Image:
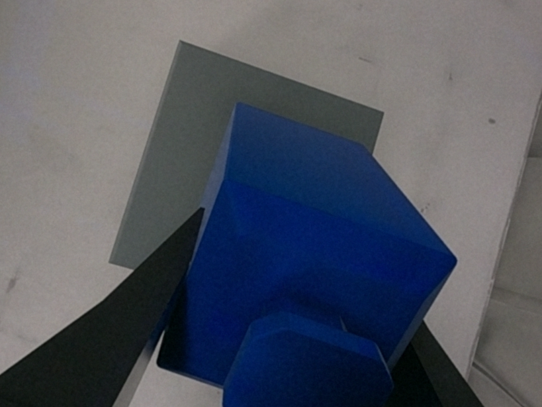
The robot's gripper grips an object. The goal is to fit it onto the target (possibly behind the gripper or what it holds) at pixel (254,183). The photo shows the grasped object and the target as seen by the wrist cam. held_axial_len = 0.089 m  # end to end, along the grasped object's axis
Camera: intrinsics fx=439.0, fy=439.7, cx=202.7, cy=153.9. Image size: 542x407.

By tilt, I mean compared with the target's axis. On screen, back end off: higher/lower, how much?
Lower, 21.6°
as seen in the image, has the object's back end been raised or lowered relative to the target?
it's been lowered.
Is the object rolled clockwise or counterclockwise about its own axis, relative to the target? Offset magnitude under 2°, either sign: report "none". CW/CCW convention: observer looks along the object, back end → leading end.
none
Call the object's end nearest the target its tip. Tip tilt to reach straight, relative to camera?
11.9° toward the camera.
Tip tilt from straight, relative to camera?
11.9° away from the camera.
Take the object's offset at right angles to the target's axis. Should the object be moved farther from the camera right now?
No
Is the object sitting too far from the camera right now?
Yes
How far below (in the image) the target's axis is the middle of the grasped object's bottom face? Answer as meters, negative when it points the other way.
-0.001
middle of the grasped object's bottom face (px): [275, 183]
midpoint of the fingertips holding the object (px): [282, 253]
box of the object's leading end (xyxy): [194, 100, 365, 258]
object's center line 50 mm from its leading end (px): [286, 262]
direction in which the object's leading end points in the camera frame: [0.10, -0.31, 0.94]
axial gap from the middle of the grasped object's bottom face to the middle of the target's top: 0.023 m
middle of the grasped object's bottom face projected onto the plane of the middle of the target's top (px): [257, 181]
